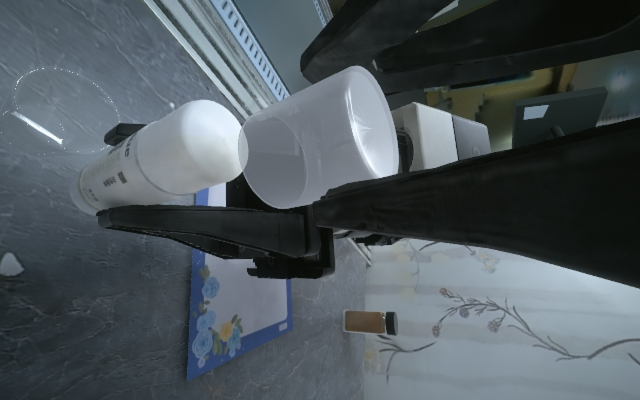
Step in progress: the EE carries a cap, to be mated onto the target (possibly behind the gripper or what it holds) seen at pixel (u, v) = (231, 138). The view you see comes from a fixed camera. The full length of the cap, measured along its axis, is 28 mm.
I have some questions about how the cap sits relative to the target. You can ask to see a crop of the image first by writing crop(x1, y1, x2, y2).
crop(150, 0, 470, 320)
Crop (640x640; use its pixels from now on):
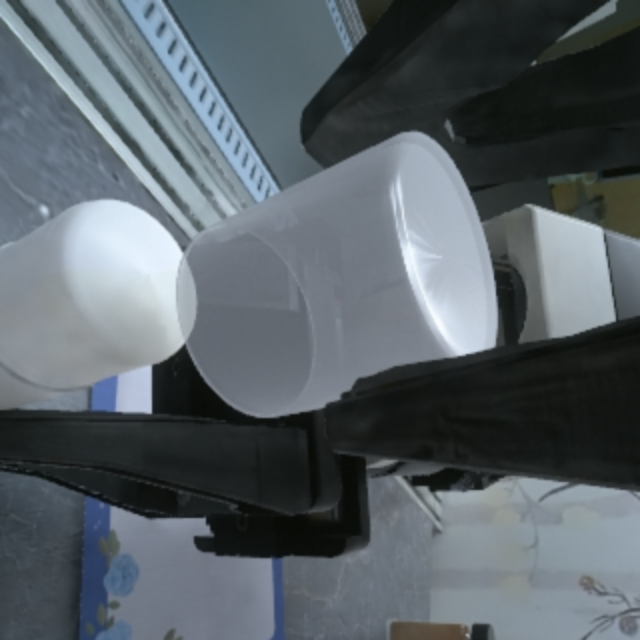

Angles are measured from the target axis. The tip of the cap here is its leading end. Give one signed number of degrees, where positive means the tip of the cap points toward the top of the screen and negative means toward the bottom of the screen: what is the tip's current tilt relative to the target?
-4.8

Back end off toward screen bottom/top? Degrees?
Toward screen top, 4.8°

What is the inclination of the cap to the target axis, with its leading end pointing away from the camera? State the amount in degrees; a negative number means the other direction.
9.0

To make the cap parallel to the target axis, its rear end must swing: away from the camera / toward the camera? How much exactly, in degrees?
Away, 9.0 degrees

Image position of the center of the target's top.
(163, 277)

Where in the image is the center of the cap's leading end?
(256, 321)

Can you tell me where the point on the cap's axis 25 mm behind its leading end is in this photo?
(431, 264)

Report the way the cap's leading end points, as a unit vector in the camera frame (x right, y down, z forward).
[-0.82, 0.15, 0.56]

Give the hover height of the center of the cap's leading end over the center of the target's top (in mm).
13.8 mm

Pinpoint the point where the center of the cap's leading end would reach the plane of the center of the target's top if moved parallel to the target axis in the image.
(173, 339)

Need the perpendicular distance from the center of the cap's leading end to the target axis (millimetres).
8.7 mm

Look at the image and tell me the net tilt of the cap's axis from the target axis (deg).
10.2 degrees
